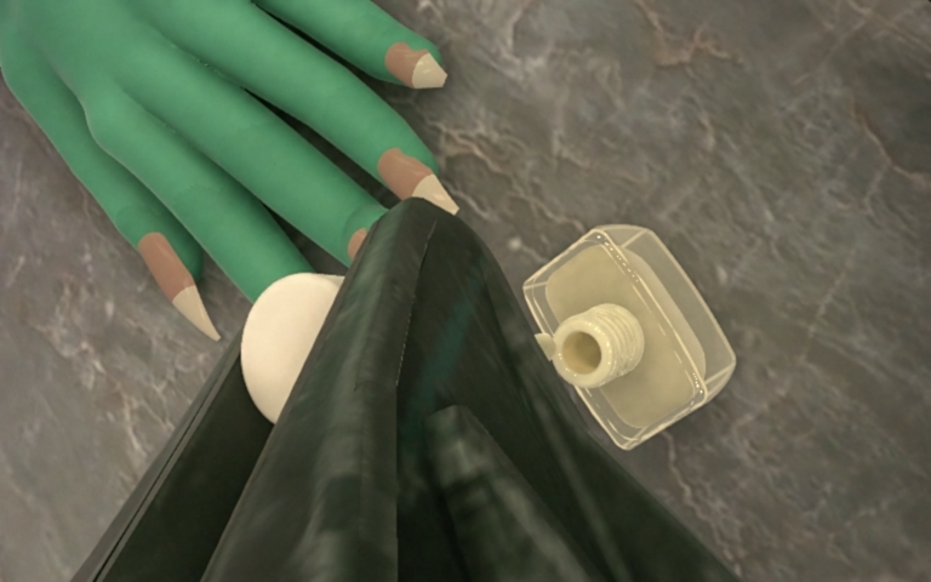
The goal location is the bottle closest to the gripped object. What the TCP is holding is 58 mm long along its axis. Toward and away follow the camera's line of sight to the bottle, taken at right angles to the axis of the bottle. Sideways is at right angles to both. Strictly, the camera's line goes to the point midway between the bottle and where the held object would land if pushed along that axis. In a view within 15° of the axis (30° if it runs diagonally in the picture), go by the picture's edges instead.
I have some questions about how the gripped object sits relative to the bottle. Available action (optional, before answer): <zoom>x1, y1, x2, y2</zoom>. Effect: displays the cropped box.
<zoom>510, 300, 640, 430</zoom>
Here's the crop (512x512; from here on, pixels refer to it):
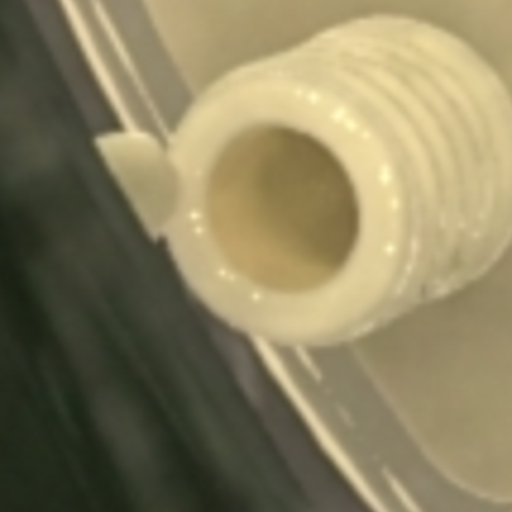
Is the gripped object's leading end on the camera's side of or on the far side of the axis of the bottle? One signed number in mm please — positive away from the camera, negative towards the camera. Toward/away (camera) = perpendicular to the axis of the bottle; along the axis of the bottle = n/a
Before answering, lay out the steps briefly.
Leading end at [164, 191], bottle at [279, 210]
Gap along the axis ≈ 7.6 mm
Pushed straight in, it lands at [232, 168]
Its miss has a component of 29.8 px away from the camera
Scale that way ≈ 23.19 px/mm
Offset = 29.8 / 23.19 = 1.3 mm
Final answer: 1.3
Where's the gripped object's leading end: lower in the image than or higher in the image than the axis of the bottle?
higher
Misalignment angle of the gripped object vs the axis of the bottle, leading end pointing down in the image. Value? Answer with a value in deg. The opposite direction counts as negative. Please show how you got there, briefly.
Leading end at [164, 191]
10 mm back along its center line: [46, 193]
If it were straight, that would be at [62, 225]
The difference has a component of 35.6 px up in the image
At about 27.61 px/mm, that's 35.6 / 27.61 = 1.3 mm
Its back end leans asin(1.3 / 10) = 7° that way, so its leading end points down in the image
Final answer: 7
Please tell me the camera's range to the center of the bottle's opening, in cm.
14.4 cm
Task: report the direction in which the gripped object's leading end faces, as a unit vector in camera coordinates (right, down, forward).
[0.51, 0.05, 0.86]
